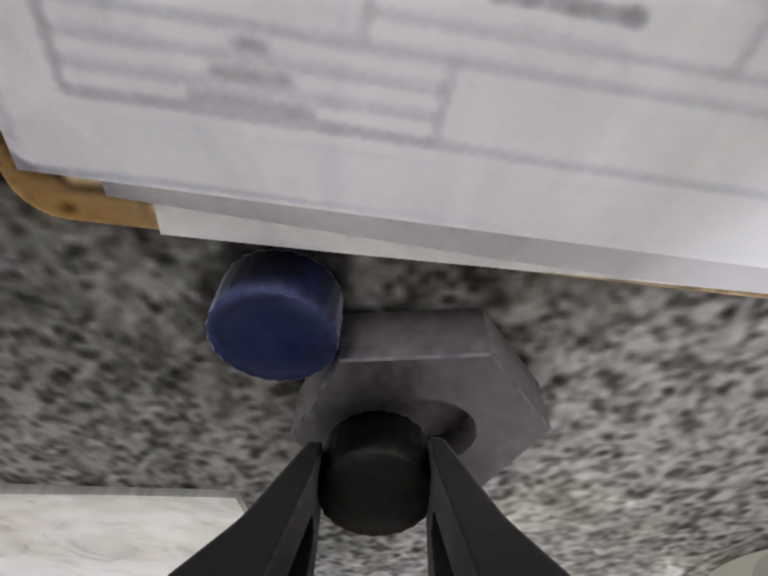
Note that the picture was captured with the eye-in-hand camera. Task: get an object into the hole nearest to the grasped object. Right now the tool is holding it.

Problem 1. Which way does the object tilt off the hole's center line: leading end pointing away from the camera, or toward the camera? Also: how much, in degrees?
away, 16°

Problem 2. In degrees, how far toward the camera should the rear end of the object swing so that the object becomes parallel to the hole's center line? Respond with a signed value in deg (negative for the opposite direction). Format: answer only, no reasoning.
-16

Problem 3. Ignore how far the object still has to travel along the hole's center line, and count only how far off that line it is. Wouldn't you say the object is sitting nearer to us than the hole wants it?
No

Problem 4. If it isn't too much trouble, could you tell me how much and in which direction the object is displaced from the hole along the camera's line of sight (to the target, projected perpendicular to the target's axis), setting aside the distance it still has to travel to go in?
1.4 mm away from the camera

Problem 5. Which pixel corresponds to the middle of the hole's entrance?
(418, 434)

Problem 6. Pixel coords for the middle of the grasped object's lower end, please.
(376, 451)

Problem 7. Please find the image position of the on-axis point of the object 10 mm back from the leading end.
(375, 485)

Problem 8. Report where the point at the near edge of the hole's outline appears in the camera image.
(420, 398)

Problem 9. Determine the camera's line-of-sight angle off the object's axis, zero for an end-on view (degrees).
43°

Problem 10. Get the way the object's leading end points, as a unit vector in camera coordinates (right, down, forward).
[0.01, -0.41, 0.91]

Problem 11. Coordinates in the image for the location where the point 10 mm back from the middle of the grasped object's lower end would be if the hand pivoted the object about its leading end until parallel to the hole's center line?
(375, 493)

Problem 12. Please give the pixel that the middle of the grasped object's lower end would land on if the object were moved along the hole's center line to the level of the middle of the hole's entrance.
(377, 437)

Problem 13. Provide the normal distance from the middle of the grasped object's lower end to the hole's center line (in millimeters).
9.8 mm
